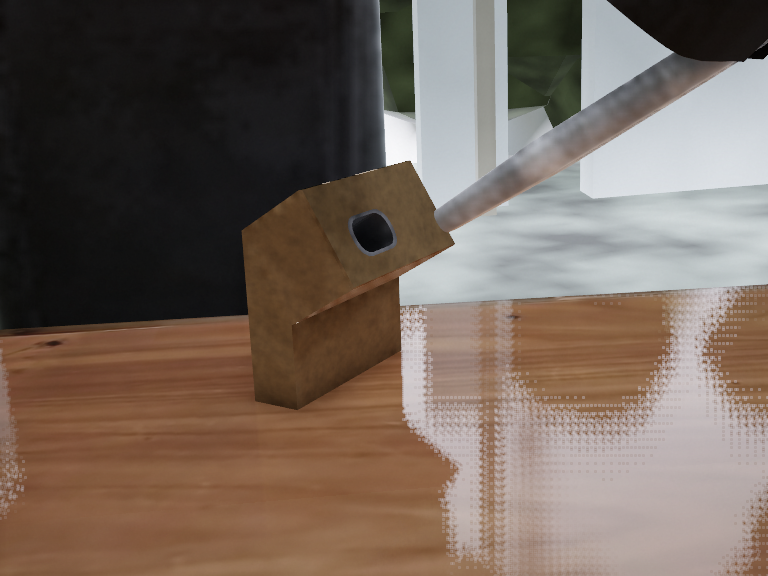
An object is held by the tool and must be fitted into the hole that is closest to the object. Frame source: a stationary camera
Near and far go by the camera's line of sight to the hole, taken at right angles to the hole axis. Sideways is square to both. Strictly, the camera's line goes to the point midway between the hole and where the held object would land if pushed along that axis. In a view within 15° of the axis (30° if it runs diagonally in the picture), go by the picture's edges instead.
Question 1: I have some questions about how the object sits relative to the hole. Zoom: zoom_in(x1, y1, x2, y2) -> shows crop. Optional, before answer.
zoom_in(350, 80, 660, 390)
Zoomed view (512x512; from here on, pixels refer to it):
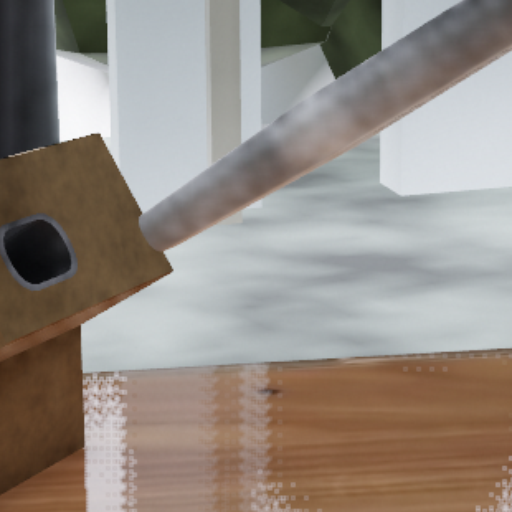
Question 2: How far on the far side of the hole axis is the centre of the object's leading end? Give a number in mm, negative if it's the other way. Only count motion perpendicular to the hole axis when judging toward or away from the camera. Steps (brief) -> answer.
Leading end at (159, 230), hole at (38, 251)
Gap along the axis ≈ 16.0 mm
Pushed straight in, it lands at (78, 279)
Its miss has a component of 19.7 px to the far side
Scale that way ≈ 3.88 px/mm
Offset = 19.7 / 3.88 = 5.1 mm
Final answer: 5.1
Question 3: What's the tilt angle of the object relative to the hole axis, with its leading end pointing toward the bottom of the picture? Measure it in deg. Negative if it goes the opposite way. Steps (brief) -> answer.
Leading end at (159, 230)
50 mm back along its center line: (459, 42)
If it were straight, that would be at (462, 48)
The difference has a component of 6.1 px toward the top of the picture
At about 8.17 px/mm, that's 6.1 / 8.17 = 0.7 mm
Its rear end leans asin(0.7 / 50) = 1° that way, so its leading end points toward the bottom of the picture
Final answer: 1
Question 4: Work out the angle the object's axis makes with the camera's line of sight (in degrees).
60 degrees
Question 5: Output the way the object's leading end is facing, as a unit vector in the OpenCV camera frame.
[-0.70, 0.42, 0.58]
